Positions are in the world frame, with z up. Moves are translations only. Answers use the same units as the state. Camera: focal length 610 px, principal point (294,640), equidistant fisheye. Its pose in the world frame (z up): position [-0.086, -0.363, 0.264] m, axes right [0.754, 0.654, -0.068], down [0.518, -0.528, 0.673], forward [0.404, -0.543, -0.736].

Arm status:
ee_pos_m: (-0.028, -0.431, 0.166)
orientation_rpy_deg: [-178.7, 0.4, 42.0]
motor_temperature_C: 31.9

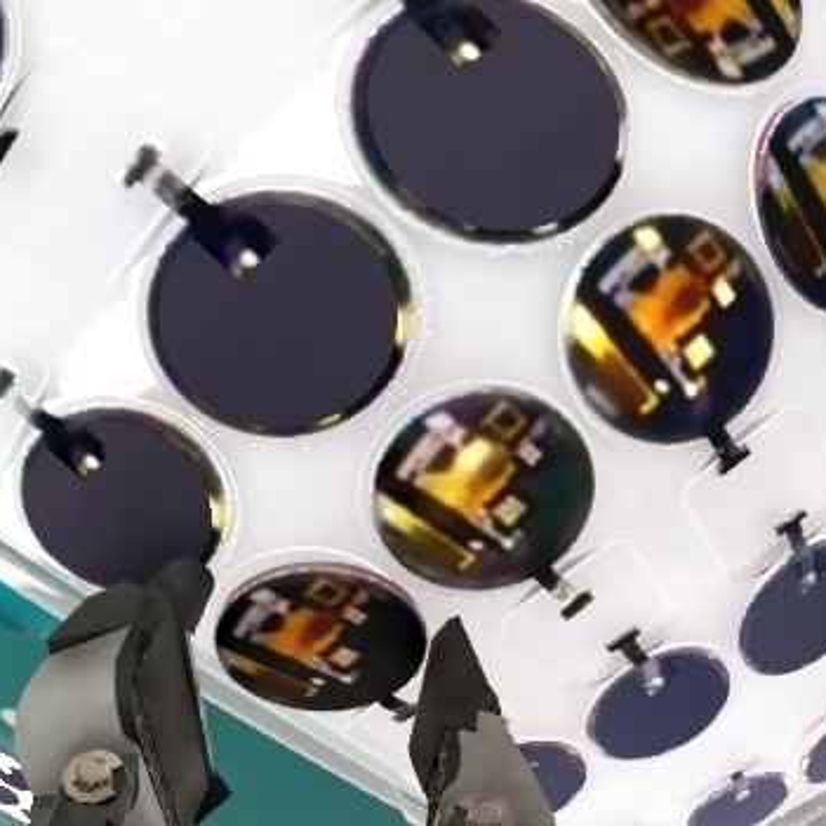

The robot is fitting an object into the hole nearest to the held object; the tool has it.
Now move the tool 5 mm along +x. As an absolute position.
(-0.023, -0.431, 0.166)
